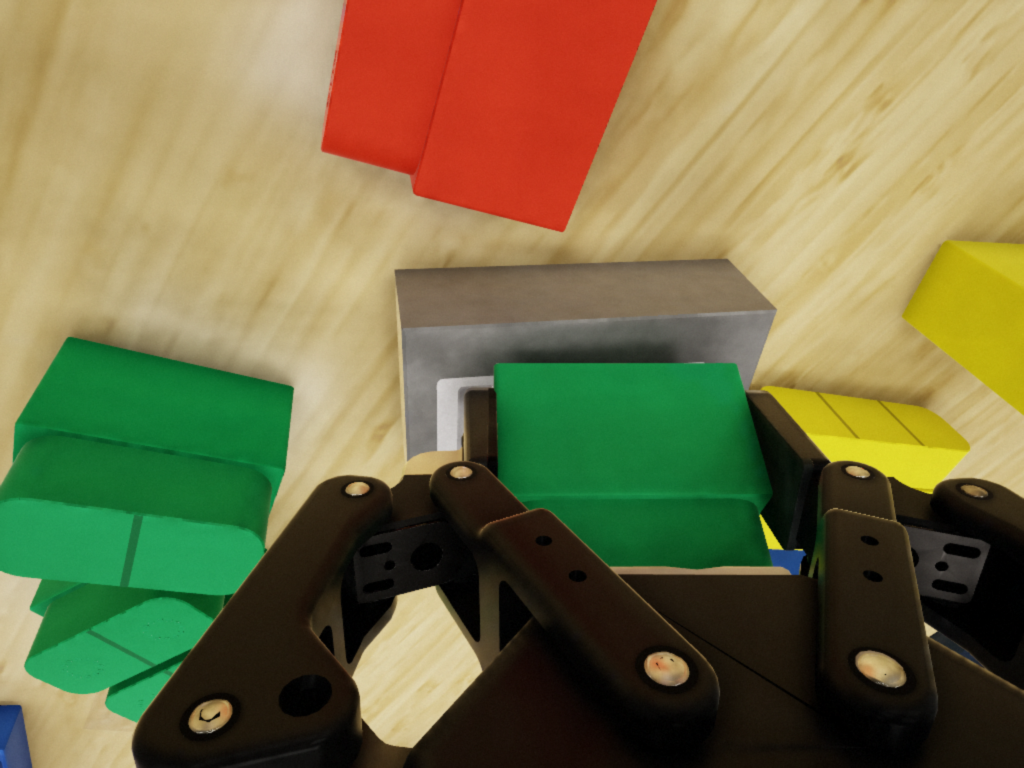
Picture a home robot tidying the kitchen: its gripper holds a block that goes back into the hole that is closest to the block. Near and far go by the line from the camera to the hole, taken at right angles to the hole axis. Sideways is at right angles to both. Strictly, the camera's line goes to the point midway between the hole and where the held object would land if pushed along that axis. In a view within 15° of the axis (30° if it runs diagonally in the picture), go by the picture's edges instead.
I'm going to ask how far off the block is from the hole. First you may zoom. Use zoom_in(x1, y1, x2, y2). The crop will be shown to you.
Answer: zoom_in(360, 190, 830, 660)
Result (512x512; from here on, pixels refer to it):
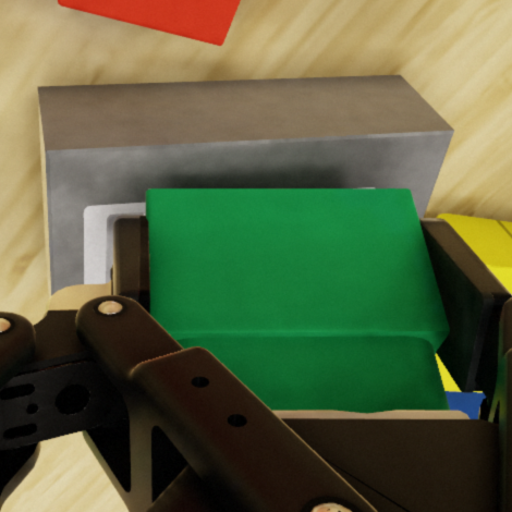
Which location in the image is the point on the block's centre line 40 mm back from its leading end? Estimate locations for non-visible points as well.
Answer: [290, 375]
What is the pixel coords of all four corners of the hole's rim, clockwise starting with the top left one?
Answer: [106, 214], [355, 197], [328, 294], [104, 315]
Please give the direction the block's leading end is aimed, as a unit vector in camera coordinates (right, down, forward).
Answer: [-0.02, -0.80, 0.60]
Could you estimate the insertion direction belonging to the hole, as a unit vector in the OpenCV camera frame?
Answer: [-0.19, -0.60, 0.77]
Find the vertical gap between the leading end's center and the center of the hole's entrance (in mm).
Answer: 11 mm
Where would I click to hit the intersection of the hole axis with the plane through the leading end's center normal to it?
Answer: [238, 285]
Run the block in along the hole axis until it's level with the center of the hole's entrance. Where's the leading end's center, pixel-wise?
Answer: [257, 201]
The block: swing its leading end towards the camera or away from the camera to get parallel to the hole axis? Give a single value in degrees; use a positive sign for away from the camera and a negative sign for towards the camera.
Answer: 10.6
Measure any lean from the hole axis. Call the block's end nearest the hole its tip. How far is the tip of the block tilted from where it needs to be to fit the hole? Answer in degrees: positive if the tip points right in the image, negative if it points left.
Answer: +14.3°
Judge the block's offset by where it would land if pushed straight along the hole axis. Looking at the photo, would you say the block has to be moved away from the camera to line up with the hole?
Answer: Yes
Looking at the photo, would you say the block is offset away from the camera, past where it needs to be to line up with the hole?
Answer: No
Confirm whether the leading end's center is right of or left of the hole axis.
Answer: right
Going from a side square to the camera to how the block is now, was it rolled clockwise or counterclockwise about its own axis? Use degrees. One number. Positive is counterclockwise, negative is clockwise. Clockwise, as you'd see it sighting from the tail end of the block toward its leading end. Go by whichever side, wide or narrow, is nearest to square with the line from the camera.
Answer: -12.9
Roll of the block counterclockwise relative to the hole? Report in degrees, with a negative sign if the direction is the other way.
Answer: 3.7
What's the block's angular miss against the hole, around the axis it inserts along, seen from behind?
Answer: 3.7 degrees counterclockwise
